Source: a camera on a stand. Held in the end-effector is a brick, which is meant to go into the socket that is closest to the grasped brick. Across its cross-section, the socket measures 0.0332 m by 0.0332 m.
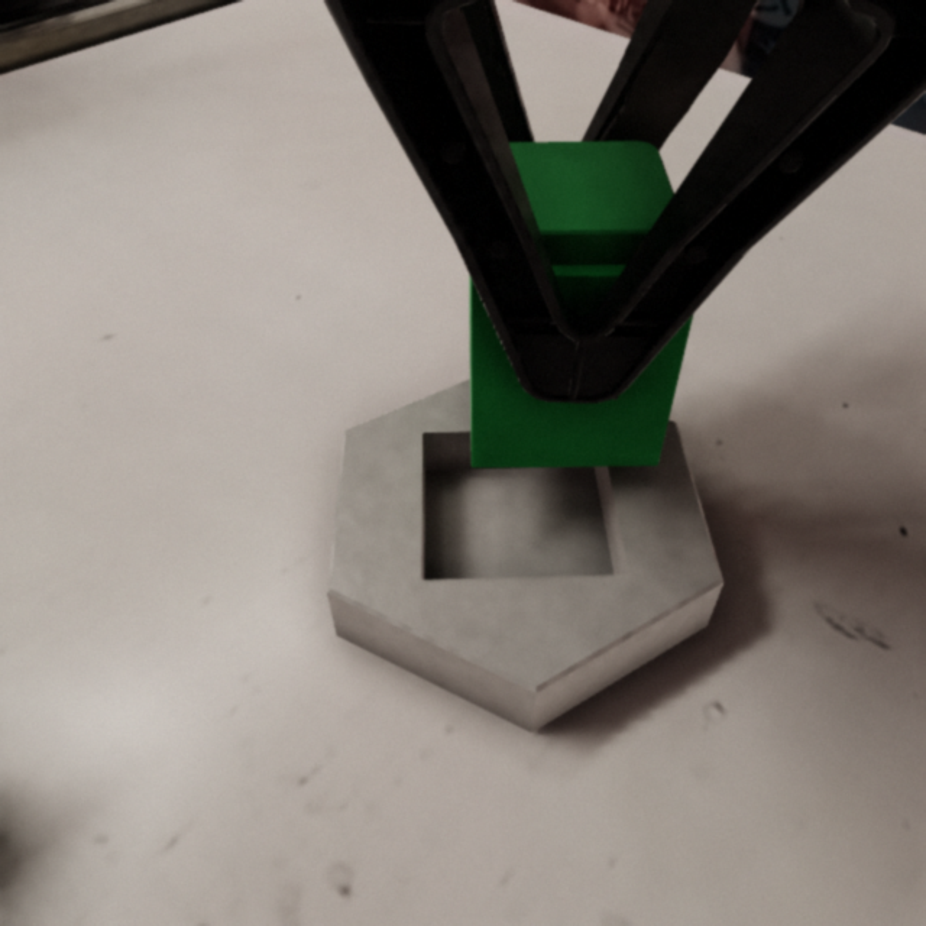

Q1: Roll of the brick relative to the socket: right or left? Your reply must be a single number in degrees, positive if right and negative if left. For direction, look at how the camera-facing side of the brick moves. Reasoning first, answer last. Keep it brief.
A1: Across its lower end, its midline runs from [470, 405] to [643, 403]
Matched to the socket, that would run from [470, 406] to [643, 401]
So it's rolled about 1° left
Answer: -1
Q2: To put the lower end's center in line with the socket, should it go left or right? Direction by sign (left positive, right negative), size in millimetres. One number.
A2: 5.5
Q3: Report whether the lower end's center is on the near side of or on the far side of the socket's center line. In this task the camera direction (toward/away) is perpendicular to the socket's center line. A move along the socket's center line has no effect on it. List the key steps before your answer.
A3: Lower end at [557, 404], socket at [517, 498]
Gap along the axis ≈ 5.7 mm
Pushed straight in, it lands at [554, 426]
Its miss has a component of 74.3 px to the far side
Scale that way ≈ 4.03 px/mm
Offset = 74.3 / 4.03 = 18.4 mm
Answer: Far side
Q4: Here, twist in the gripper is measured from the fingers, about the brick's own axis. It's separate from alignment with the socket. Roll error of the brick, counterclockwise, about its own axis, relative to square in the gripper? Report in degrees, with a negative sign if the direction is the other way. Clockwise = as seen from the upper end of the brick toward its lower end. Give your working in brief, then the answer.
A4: Across its lower end, its midline runs from [470, 405] to [643, 403]
Square in the fingers, that would run from [470, 404] to [644, 403]
So it's rolled about 0°
Answer: 0
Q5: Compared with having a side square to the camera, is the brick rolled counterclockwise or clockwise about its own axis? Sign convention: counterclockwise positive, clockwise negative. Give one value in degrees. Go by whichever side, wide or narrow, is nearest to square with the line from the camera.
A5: 9
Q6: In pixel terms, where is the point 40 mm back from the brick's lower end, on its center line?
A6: [576, 203]
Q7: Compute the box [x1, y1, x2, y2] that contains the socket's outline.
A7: [421, 428, 629, 579]
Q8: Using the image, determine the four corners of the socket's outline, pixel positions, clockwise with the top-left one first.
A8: [422, 432], [600, 428], [629, 574], [421, 579]
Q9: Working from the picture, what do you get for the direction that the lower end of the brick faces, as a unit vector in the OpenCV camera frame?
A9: [0.01, 0.69, 0.73]
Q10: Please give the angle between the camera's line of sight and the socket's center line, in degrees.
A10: 41 degrees
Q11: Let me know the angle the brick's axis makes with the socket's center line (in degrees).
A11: 0 degrees
